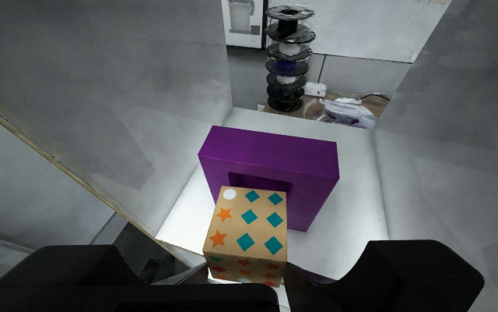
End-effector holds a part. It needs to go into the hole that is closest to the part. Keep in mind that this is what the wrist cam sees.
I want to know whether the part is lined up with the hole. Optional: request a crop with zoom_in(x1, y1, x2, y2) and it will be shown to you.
zoom_in(210, 150, 370, 310)
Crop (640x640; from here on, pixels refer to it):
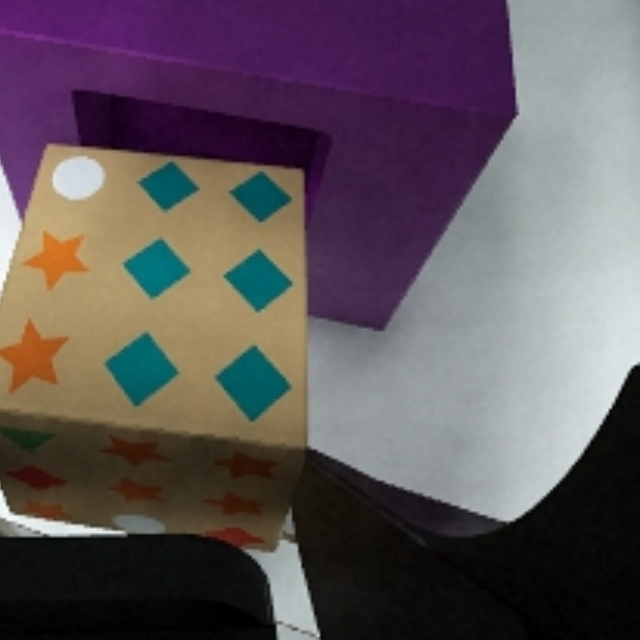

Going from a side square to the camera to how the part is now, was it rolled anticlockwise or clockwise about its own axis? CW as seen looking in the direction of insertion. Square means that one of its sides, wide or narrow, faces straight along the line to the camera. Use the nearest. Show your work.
Across its leading end, its midline runs from (58, 213) to (289, 239)
Square to the camera, that would run from (57, 209) to (288, 243)
So it's rolled about 4° anticlockwise
Answer: Anticlockwise

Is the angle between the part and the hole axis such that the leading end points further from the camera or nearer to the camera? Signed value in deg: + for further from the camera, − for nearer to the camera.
10

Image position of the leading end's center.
(172, 226)

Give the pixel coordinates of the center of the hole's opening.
(196, 175)

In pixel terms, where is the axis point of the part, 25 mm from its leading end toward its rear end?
(159, 323)

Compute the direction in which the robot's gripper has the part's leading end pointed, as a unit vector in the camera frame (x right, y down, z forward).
[0.13, -0.65, 0.75]

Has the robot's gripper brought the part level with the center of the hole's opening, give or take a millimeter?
No

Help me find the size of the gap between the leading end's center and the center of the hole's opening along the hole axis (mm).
15.3

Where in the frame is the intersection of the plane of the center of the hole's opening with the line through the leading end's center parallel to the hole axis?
(184, 171)

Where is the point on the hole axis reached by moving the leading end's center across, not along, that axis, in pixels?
(184, 230)
